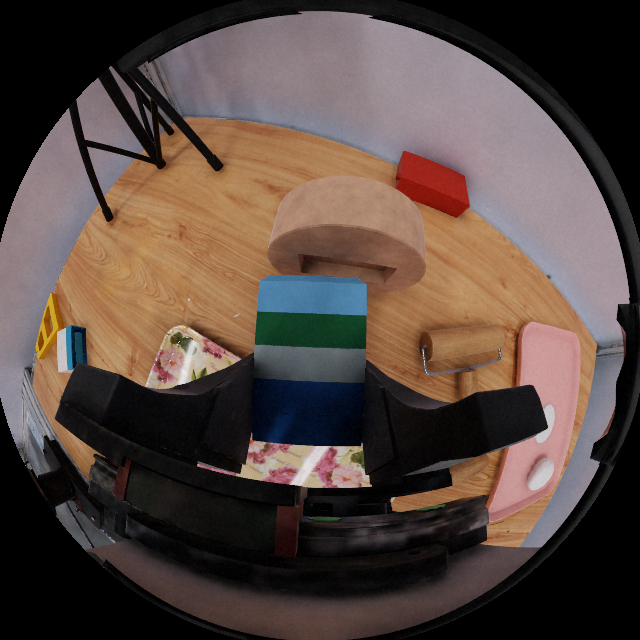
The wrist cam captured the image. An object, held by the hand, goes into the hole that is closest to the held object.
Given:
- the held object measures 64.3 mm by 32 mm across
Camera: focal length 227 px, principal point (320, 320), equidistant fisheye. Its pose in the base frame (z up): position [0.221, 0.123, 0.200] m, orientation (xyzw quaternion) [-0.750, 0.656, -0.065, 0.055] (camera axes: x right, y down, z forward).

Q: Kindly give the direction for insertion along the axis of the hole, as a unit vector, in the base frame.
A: [1.00, 0.00, 0.00]
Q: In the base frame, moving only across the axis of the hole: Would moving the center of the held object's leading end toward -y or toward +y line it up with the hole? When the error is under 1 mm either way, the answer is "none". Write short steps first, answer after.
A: Move to the right ≈ 20.5 mm, along [0.00, -1.00, 0.02]
Move away from the viewer ≈ 6.2 mm, along [0.00, -0.02, -1.00]
y: 20.5 × -1.0 + 6.2 × -0.02 = -20.6 mm
Answer: -y
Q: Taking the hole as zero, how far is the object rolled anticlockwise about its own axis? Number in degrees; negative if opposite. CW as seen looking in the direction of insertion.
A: 1
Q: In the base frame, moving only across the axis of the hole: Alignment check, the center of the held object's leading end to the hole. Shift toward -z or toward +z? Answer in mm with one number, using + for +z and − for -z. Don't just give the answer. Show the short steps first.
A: Move to the right ≈ 20.5 mm, along [0.00, -1.00, 0.02]
Move away from the viewer ≈ 6.2 mm, along [0.00, -0.02, -1.00]
z: 20.5 × 0.02 + 6.2 × -1.0 = -5.8 mm
Answer: -5.8
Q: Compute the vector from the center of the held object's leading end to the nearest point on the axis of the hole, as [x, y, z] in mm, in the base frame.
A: [0.0, -20.6, -5.8]
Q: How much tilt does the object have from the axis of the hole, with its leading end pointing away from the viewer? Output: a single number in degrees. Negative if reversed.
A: 0
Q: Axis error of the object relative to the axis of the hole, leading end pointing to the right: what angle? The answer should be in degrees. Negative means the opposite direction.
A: -5
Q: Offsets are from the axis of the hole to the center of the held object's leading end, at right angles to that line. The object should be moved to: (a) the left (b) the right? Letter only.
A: b
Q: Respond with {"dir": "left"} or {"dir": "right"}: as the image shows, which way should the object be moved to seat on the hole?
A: {"dir": "right"}
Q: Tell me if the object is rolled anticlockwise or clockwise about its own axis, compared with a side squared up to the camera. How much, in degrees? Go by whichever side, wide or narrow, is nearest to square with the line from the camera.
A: Anticlockwise, 2°
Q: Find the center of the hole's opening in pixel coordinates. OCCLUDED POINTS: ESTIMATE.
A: (345, 270)
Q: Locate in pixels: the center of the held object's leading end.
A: (313, 282)
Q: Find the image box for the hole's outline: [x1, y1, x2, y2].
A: [297, 253, 397, 284]
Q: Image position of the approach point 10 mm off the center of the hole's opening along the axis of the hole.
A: (344, 283)
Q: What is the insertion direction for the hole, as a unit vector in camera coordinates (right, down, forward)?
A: [0.13, -0.98, 0.17]
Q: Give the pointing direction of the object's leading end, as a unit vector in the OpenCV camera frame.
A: [0.04, -0.99, 0.17]
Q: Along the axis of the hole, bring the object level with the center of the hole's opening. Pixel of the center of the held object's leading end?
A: (316, 262)
